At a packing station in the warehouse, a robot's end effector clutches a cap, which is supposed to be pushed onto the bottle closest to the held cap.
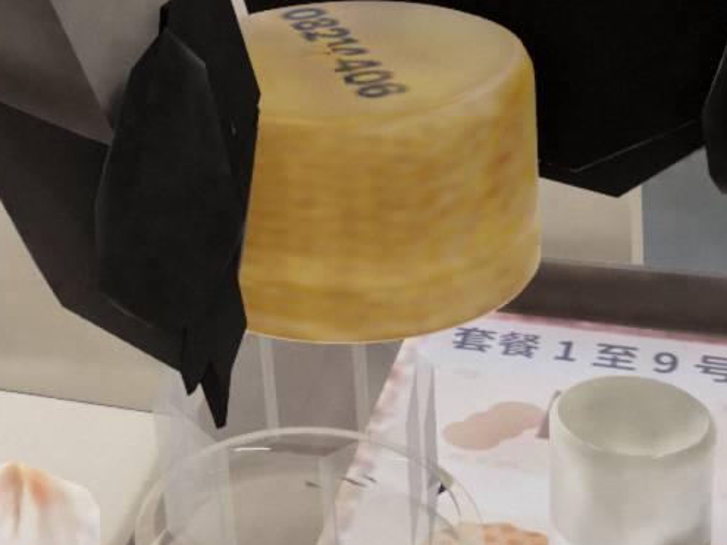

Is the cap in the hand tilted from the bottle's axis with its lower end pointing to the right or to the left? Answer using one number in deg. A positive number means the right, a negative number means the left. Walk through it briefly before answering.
Lower end at (344, 255)
10 mm back along its center line: (338, 140)
If it were straight, that would be at (338, 142)
The difference has a component of 0.3 px to the left
At about 13.35 px/mm, that's 0.3 / 13.35 = 0.0 mm
Its top leans asin(0.0 / 10) = 0° that way
Answer: 0

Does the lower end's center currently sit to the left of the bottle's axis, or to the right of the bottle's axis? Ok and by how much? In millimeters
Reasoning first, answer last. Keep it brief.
Lower end at (344, 255), bottle at (292, 383)
Gap along the axis ≈ 13.6 mm
Pushed straight on, it lands at (352, 398)
Its miss has a component of 58.3 px to the right
Scale that way ≈ 12.26 px/mm
Offset = 58.3 / 12.26 = 4.8 mm
Answer: right, 4.8 mm

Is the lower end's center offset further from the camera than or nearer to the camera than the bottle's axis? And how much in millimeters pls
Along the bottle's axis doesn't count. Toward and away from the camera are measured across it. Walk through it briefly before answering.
Lower end at (344, 255), bottle at (292, 383)
Gap along the axis ≈ 13.6 mm
Pushed straight on, it lands at (352, 398)
Its miss has a component of 16.0 px nearer to the camera
Scale that way ≈ 6.75 px/mm
Offset = 16.0 / 6.75 = 2.4 mm
Answer: nearer, 2.4 mm

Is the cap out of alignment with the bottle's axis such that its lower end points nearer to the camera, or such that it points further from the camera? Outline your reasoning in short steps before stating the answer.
If it were straight, the cap would be seen about 60° from end-on
It's seen about 63° from end-on
Its top leans 63 - 60 = 3° further from the camera, so its lower end points nearer to the camera
Answer: nearer

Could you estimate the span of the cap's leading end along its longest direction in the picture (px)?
380 px

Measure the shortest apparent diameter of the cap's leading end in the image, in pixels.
165 px

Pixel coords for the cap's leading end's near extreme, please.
(353, 346)

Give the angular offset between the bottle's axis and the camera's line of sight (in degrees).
56 degrees

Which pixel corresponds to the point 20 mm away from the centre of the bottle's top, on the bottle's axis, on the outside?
(278, 174)
